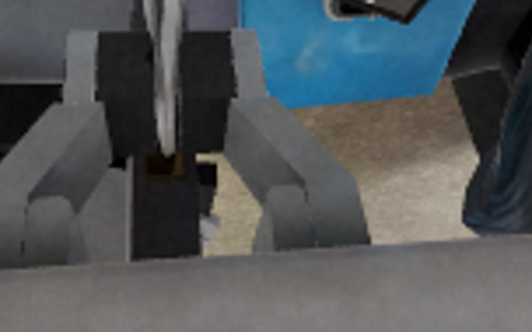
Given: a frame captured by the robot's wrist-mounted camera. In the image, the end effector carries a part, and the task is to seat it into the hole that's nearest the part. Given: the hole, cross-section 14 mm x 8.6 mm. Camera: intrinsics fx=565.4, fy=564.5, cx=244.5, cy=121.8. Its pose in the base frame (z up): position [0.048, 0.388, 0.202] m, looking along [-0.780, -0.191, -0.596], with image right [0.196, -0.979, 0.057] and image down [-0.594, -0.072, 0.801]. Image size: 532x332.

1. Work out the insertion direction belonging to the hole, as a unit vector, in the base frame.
[-1.00, 0.00, 0.00]

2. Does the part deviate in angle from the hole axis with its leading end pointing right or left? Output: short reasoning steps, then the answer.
Leading end at (165, 146)
30 mm back along its center line: (163, 68)
If it were straight, that would be at (178, 60)
The difference has a component of 14.4 px left
At about 5.21 px/mm, that's 14.4 / 5.21 = 2.8 mm
Its tail end leans asin(2.8 / 30) = 5° that way, so its leading end points right
Final answer: Right

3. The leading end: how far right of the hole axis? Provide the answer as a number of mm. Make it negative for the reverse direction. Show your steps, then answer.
Leading end at (165, 146), hole at (164, 149)
Gap along the axis ≈ 1.7 mm
Pushed straight in, it lands at (165, 150)
Its miss has a component of 0.6 px right
Scale that way ≈ 4.22 px/mm
Offset = 0.6 / 4.22 = 0.1 mm
Final answer: 0.1

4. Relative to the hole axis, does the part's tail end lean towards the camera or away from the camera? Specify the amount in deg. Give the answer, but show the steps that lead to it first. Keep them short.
Leading end at (165, 146)
30 mm back along its center line: (163, 68)
If it were straight, that would be at (178, 60)
The difference has a component of 9.3 px towards the camera
At about 3.8 px/mm, that's 9.3 / 3.8 = 2.4 mm
Its tail end leans asin(2.4 / 30) = 5° that way, so its leading end points away from the camera
Final answer: Towards, 5 deg

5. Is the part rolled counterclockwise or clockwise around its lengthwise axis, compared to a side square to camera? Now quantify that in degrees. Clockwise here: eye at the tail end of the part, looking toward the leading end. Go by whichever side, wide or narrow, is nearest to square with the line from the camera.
Hard to tell from this view: probably between 8 deg counterclockwise and 36 deg counterclockwise. A closer look or another angle would help.

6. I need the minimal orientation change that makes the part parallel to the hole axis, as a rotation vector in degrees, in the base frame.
[0, 4, -6]

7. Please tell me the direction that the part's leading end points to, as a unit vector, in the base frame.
[-0.99, -0.10, -0.07]

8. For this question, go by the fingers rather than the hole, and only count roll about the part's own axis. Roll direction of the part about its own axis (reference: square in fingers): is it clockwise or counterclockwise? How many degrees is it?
Unclear from this view: somewhere between 5 deg counterclockwise and 34 deg counterclockwise. A closer look or another angle would help.

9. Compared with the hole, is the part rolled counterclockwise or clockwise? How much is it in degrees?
Can't tell exactly from this view: probably between 0 deg and 29 deg counterclockwise. A closer look or another angle would help.

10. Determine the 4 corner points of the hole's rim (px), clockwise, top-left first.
(146, 125), (181, 126), (183, 175), (146, 174)

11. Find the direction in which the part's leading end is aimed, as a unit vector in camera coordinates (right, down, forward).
[-0.10, 0.54, 0.84]

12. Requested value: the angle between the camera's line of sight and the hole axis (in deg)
34 deg

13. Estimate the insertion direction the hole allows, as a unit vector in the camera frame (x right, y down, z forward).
[-0.20, 0.59, 0.78]

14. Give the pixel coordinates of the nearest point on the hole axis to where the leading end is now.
(165, 145)
